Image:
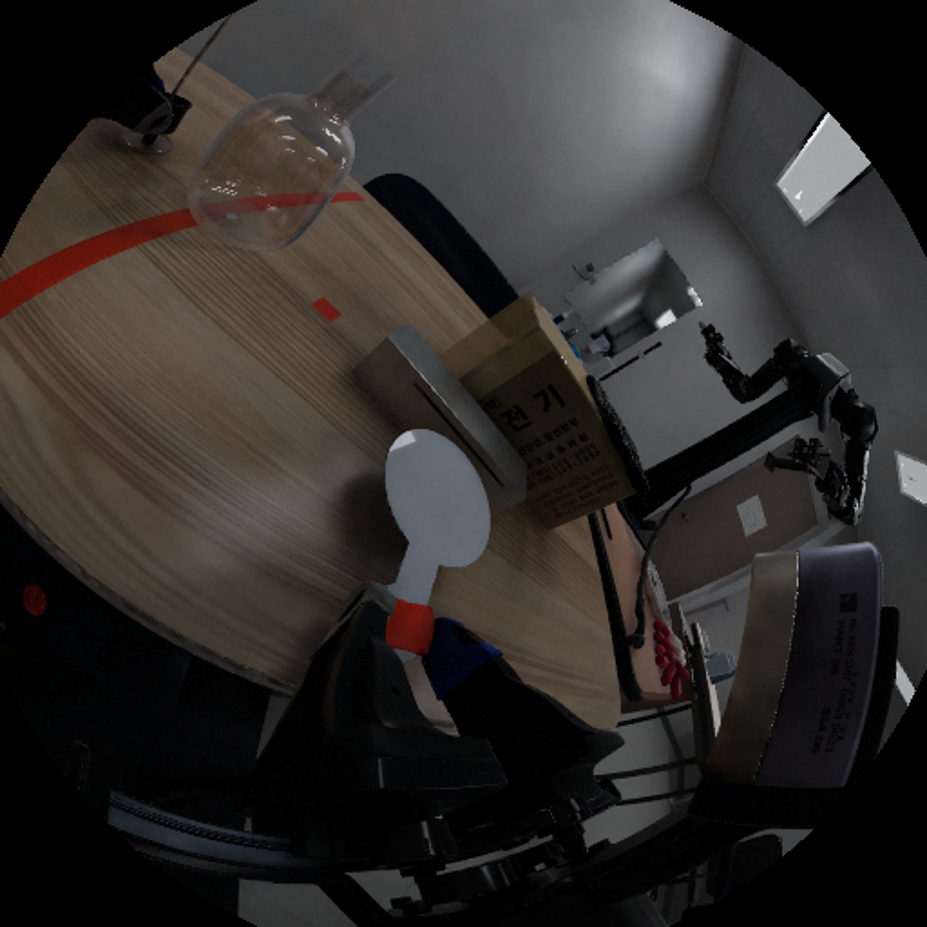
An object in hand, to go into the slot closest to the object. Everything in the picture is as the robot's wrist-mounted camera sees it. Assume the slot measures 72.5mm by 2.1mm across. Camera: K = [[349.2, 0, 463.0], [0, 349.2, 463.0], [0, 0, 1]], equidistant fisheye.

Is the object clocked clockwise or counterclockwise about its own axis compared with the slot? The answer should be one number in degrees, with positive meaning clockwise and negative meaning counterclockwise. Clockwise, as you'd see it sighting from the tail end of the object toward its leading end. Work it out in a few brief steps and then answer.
Across its leading end, its midline runs from [447, 437] to [470, 460]
Matched to the slot, that would run from [447, 437] to [470, 460]
So it's rolled about 0°
Final answer: 0
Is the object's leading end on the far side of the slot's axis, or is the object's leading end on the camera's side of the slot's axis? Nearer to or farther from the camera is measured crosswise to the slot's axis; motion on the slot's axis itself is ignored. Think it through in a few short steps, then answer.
Leading end at [459, 449], slot at [462, 438]
Gap along the axis ≈ 17.8 mm
Pushed straight in, it lands at [464, 434]
Its miss has a component of 4.9 px towards the camera
Scale that way ≈ 1.42 px/mm
Offset = 4.9 / 1.42 = 3.5 mm
Final answer: Camera's side
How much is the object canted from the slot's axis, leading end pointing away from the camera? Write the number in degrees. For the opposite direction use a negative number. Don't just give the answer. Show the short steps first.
If it were straight, the object would be seen about 33° from end-on
It's seen about 41° from end-on
Its tail end leans 41 - 33 = 8° away from the camera, so its leading end points towards the camera
Final answer: -8
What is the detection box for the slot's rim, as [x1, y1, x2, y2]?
[422, 393, 498, 479]
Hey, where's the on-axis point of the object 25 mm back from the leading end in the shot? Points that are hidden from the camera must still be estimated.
[448, 480]
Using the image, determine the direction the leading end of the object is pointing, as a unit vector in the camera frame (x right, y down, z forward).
[0.20, -0.66, 0.73]
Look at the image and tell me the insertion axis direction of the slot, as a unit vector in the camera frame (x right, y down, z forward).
[0.17, -0.54, 0.82]
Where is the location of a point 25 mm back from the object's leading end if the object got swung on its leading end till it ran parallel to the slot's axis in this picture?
[450, 474]
